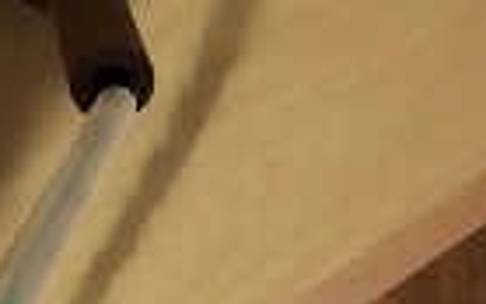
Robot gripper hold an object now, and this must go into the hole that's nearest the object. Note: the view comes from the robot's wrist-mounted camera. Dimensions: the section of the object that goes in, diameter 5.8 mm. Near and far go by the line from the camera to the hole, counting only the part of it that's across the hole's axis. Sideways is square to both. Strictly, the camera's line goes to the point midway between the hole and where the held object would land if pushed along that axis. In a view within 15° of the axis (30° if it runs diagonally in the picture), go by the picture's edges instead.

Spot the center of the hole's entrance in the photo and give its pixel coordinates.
(112, 84)
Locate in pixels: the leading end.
(117, 104)
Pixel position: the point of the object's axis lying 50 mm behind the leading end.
(37, 247)
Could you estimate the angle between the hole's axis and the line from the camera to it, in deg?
27°
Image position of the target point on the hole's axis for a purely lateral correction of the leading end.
(118, 103)
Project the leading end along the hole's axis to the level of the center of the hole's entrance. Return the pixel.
(111, 85)
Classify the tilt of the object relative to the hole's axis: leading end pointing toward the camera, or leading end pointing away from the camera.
away
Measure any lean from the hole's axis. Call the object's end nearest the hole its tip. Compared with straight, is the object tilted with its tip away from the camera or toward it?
It's tilted with its tip away from the camera.
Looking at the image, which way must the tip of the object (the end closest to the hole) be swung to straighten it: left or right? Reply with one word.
left
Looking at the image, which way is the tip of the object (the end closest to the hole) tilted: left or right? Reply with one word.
right
